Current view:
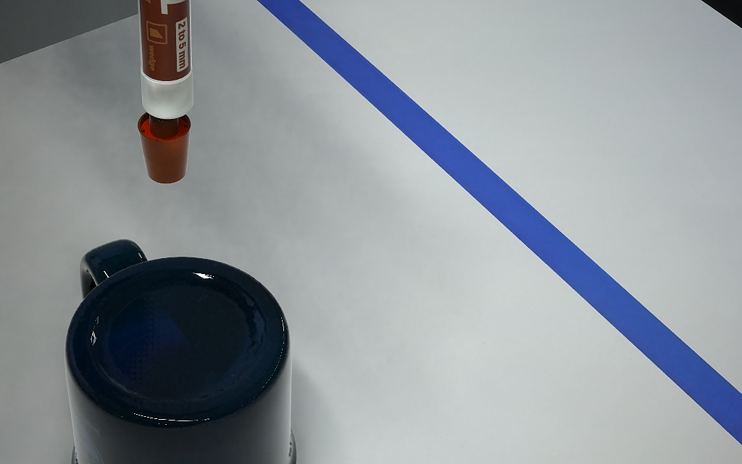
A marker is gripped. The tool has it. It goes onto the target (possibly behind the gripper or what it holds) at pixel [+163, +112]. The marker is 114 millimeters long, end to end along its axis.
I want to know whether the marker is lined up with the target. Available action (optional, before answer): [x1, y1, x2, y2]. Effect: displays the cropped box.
[90, 10, 240, 160]
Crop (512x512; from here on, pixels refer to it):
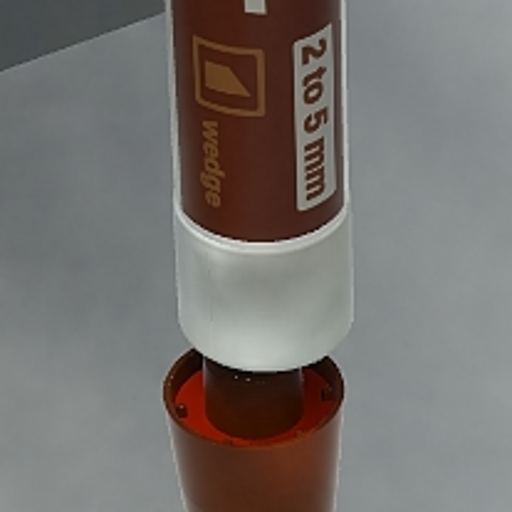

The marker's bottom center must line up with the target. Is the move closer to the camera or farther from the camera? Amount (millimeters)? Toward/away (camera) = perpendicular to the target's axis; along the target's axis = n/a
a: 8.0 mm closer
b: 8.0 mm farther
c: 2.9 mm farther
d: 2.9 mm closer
c

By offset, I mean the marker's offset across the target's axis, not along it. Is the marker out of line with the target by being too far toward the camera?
Yes
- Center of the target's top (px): [251, 350]
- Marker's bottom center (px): [266, 316]
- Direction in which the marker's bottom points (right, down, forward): [-0.08, 0.70, 0.71]
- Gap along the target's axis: 6.8 mm
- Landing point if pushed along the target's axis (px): [269, 367]
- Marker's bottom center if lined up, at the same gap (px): [248, 299]
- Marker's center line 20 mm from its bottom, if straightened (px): [257, 162]
